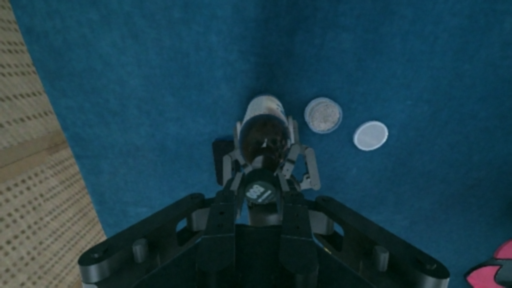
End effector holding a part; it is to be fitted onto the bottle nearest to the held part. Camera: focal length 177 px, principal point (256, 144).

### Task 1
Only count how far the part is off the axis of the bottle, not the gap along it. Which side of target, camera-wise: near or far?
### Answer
Far.
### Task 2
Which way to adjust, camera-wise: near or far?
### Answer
Near.
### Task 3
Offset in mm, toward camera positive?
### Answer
-8.1 mm
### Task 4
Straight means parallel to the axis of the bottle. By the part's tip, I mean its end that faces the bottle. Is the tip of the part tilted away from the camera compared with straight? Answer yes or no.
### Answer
no
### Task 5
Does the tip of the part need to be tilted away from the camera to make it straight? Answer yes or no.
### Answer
yes
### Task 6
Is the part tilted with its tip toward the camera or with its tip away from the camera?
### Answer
It's tilted 7° with its tip toward the camera.
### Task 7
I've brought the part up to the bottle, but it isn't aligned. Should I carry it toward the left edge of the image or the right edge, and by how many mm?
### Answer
The right edge, 3.4 mm
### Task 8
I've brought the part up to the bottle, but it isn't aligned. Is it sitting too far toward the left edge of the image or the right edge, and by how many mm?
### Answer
The left edge, 3.4 mm
